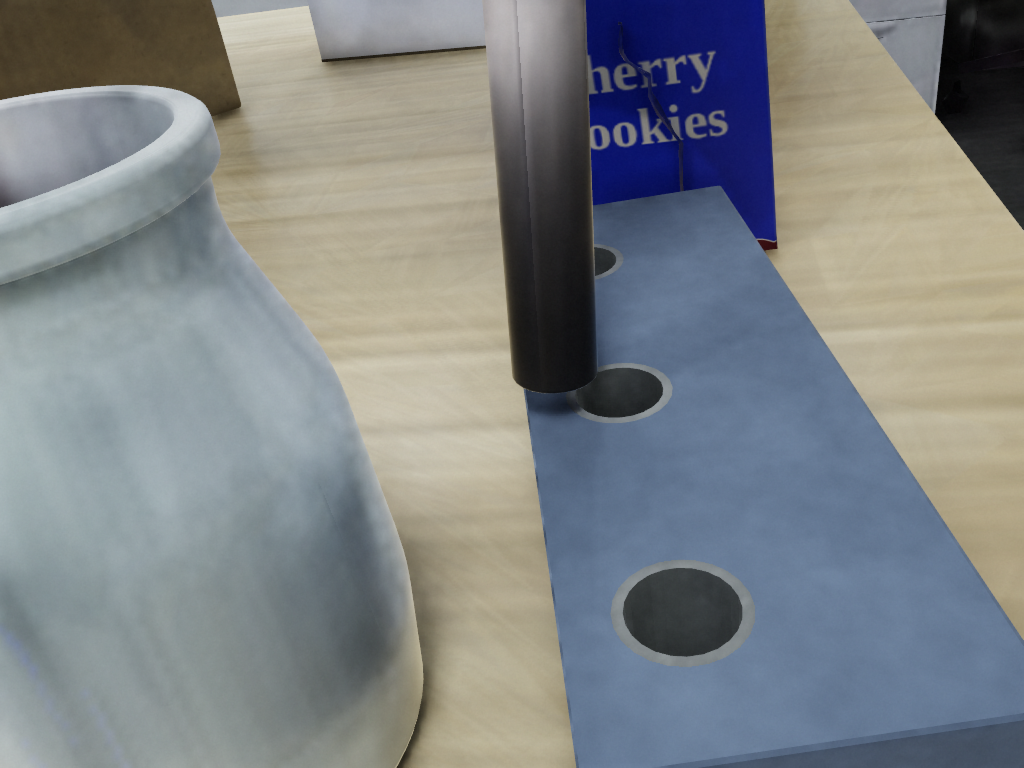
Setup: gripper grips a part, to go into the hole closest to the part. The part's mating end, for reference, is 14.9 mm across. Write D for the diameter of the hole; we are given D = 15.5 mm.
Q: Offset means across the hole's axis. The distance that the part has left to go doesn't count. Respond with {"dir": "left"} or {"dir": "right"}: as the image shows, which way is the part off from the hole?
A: {"dir": "left"}

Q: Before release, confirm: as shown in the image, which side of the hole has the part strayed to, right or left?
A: Left

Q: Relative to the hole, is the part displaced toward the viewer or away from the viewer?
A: Toward the viewer

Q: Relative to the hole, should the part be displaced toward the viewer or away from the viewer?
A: Away from the viewer

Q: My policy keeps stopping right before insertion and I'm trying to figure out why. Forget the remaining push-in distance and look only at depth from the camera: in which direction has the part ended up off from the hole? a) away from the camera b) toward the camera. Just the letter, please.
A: b

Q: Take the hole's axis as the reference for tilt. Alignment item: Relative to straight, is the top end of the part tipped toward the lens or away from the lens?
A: The top end is tipped 5.9° away from the lens.

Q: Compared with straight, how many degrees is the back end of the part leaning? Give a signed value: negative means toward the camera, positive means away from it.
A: +5.9°

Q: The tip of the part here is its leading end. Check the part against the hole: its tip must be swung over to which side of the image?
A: Right

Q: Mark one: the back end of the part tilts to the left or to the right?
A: right

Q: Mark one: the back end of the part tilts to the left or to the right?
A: right
